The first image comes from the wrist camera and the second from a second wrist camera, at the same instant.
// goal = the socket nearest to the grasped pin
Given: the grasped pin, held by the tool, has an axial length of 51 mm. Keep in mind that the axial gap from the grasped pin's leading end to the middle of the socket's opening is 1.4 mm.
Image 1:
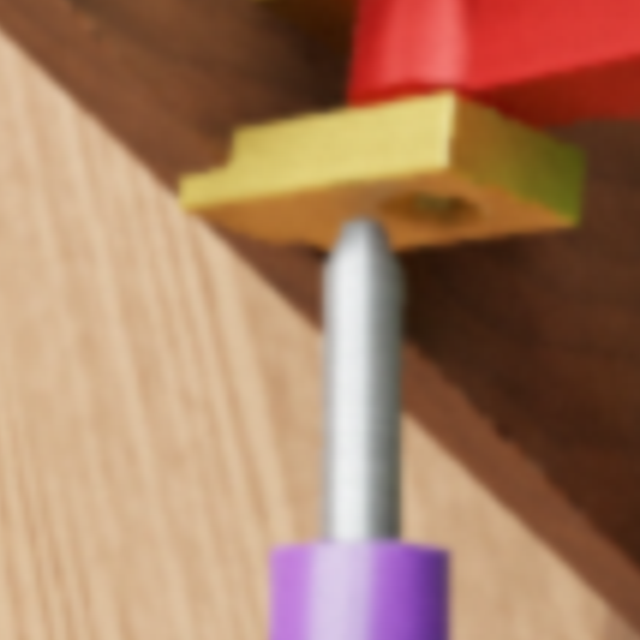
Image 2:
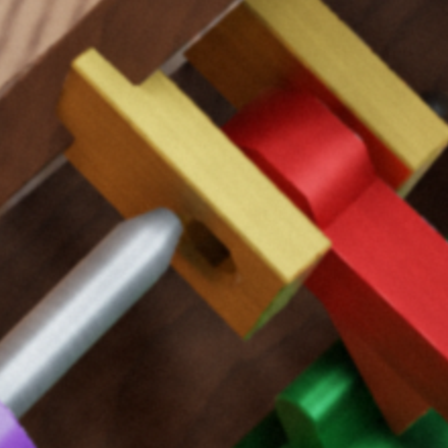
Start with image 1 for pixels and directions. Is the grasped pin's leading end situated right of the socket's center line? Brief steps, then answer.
Leading end at [363, 221], socket at [433, 209]
Gap along the axis ≈ 1.4 mm
Pushed straight in, it lands at [365, 203]
Its miss has a component of 68.5 px left
Scale that way ≈ 13.24 px/mm
Offset = 68.5 / 13.24 = 5.2 mm
So: no

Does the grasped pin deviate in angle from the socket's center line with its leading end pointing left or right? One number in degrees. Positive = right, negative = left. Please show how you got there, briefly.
Leading end at [363, 221]
20 mm back along its center line: [360, 484]
If it were straight, that would be at [337, 482]
The difference has a component of 23.4 px right
At about 13.59 px/mm, that's 23.4 / 13.59 = 1.7 mm
Its rear end leans asin(1.7 / 20) = 5° that way, so its leading end points left
So: -5
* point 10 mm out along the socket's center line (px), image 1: [421, 337]
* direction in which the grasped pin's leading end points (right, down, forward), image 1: [0.00, -0.97, 0.24]
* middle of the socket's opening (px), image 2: [205, 252]
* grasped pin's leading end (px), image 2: [172, 217]
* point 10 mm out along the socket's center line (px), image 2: [129, 319]
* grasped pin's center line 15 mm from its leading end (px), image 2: [59, 329]
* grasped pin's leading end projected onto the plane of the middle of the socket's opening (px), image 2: [183, 208]

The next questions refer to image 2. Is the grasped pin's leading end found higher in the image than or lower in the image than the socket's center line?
higher

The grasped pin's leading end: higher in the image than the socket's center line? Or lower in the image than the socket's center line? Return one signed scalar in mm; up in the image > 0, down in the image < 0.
4.4
